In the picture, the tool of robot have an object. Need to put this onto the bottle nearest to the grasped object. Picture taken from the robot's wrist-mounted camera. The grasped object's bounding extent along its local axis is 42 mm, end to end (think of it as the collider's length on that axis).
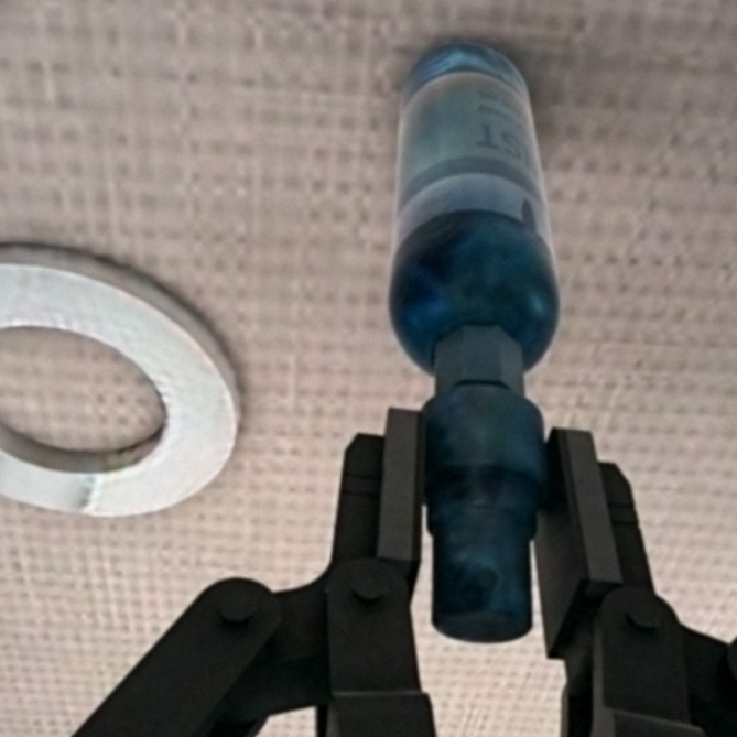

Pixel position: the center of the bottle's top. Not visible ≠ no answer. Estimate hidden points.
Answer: (479,414)
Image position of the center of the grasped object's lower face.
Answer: (481,419)
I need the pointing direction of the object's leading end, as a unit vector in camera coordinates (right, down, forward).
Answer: [0.06, -0.83, 0.56]
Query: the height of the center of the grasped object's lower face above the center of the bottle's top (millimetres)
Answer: 3.6 mm
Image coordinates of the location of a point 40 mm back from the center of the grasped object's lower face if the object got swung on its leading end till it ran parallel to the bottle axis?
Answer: (488,591)
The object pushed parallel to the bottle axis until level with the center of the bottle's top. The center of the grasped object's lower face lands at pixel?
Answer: (480,406)
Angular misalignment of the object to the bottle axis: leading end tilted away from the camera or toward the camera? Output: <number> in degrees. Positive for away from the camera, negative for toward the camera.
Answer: -12
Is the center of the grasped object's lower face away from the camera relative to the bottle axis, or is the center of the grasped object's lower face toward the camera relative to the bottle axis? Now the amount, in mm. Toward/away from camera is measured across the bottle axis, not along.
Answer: Toward, 2.3 mm
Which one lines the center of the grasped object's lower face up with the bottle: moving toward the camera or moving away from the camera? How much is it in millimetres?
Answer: Away, 2.3 mm
